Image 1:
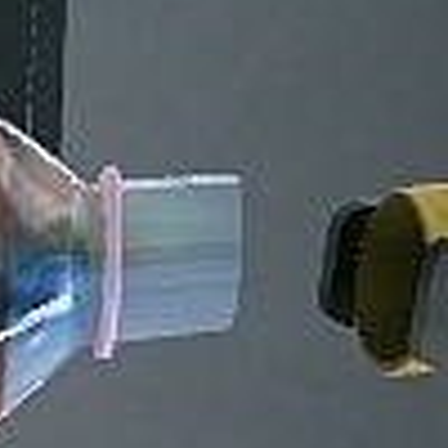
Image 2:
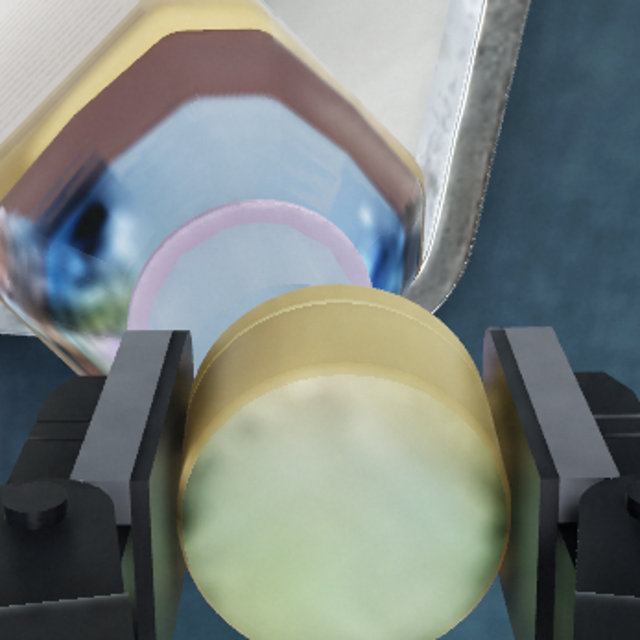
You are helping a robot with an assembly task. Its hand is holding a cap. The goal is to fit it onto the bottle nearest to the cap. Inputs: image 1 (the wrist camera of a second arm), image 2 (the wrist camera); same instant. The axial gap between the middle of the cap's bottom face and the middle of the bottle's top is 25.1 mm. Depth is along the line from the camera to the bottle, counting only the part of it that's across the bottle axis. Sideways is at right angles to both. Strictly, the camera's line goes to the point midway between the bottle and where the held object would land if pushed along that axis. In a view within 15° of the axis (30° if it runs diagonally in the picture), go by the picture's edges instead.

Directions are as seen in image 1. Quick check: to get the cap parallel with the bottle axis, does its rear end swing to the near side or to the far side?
Near side
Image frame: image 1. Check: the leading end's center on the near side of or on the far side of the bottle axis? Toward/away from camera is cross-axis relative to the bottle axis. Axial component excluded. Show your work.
Image 1: leading end at (391, 282), bottle at (232, 251)
Image 2: leading end at (337, 423), bottle at (284, 385)
Let g be the gap along the axis, d the offset away from image 1's camera, and s the offset downward in image 1
s ≈ 7.6 mm
In image 1 it looks 24.9 mm out along the axis: 0.99 g - 0.11 d = 24.9
In image 2 it looks 3.3 mm across the axis (right is positive): -0.83 d + 0.55 s = 3.3
Solving: g = 25.3 mm, d = 1.1 mm
Final answer: Far side
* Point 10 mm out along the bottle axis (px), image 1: (296, 246)
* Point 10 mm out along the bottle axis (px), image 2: (302, 422)
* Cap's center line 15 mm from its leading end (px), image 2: (340, 492)
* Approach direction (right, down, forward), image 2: [-0.22, -0.31, 0.93]
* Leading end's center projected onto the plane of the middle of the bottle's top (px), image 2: (288, 328)
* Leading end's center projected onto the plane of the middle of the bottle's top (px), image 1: (229, 295)
